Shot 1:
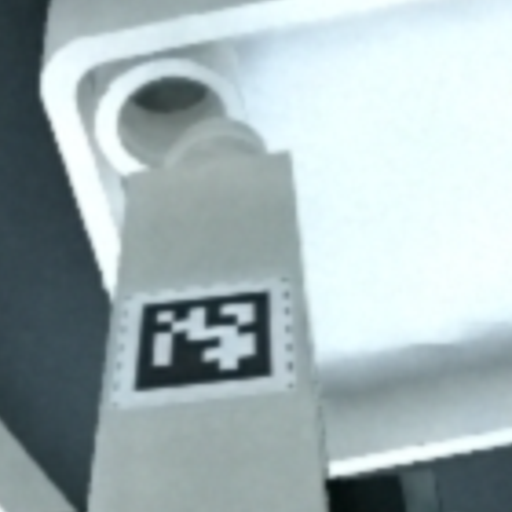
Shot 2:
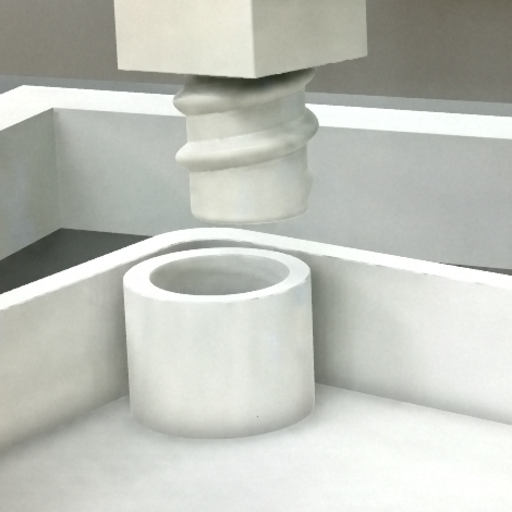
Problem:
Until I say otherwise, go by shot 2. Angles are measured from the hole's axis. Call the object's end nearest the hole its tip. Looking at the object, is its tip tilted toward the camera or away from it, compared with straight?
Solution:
toward
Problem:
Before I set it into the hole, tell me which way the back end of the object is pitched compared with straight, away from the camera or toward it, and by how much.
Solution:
Away from the camera by 5°
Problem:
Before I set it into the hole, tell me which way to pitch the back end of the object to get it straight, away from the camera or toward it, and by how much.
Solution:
Toward the camera by 5°
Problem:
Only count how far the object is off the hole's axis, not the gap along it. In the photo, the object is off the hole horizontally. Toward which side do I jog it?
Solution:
The left side
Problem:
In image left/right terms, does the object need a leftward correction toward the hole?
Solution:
Yes
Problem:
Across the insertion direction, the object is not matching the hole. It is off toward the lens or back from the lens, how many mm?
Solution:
Toward the lens, 7.3 mm.
